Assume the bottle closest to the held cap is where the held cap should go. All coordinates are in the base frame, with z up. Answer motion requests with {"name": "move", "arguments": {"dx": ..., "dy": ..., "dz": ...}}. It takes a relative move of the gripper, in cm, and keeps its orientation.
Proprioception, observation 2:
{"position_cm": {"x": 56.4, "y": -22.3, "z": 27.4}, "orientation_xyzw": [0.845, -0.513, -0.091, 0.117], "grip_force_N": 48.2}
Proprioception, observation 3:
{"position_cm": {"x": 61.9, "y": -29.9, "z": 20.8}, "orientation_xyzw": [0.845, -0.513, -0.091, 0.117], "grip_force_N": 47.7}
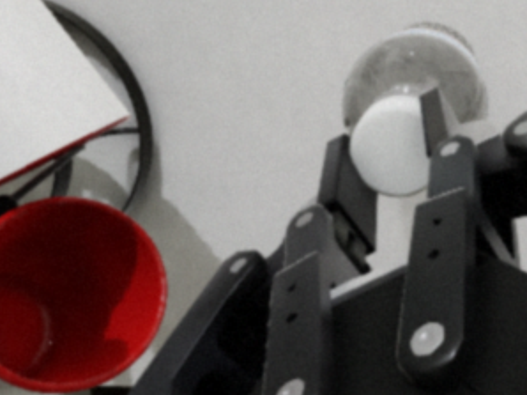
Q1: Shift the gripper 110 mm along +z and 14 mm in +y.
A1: {"name": "move", "arguments": {"dx": 0.0, "dy": 1.4, "dz": 11.0}}
